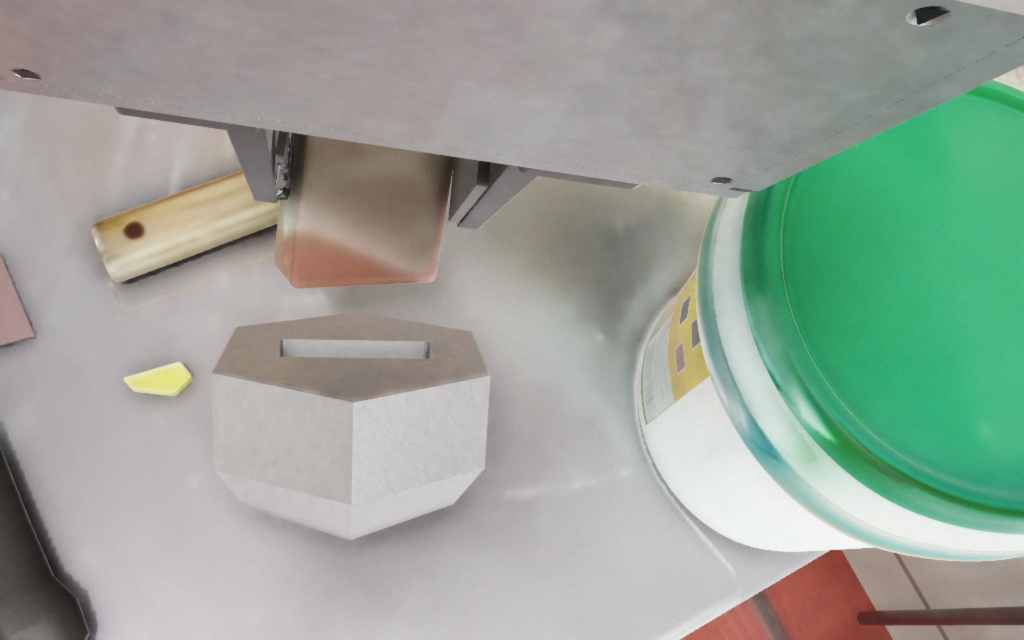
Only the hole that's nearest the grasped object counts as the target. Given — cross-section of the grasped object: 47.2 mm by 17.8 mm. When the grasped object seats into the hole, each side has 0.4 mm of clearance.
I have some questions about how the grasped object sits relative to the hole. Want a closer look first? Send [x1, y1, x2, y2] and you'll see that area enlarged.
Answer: [250, 100, 570, 420]
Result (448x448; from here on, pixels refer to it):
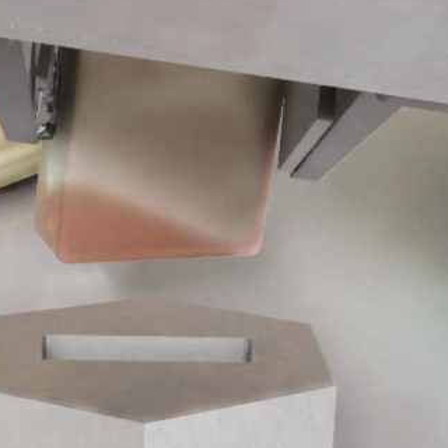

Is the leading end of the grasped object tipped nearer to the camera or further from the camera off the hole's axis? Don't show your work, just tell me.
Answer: Further

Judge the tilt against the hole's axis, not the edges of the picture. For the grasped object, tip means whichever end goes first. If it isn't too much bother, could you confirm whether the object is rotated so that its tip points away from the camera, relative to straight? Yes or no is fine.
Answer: Yes

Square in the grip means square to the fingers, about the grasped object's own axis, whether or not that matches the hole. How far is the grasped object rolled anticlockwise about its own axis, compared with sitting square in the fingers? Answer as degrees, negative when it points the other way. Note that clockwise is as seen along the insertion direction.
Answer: 21

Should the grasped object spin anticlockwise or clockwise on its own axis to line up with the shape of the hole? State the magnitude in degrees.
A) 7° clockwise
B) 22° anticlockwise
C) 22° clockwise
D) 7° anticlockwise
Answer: C

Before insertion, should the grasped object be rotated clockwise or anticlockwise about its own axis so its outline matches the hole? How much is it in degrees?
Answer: 22° clockwise

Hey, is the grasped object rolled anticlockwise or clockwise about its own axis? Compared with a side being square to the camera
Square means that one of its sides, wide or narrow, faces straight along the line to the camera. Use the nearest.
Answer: Anticlockwise

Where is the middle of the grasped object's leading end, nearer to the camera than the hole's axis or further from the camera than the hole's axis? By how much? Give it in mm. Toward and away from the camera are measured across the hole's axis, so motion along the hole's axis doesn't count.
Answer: 0.5 mm nearer

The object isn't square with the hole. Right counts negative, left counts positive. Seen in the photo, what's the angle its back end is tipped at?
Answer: -5°

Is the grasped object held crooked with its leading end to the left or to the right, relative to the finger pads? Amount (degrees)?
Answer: 0°
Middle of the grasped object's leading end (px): (147, 247)
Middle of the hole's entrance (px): (148, 348)
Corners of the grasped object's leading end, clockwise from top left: (32, 235), (226, 230), (258, 259), (57, 267)
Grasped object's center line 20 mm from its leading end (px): (157, 161)
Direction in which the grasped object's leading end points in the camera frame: [-0.18, 0.91, 0.38]
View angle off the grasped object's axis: 69°
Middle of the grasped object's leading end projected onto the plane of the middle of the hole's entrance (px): (145, 348)
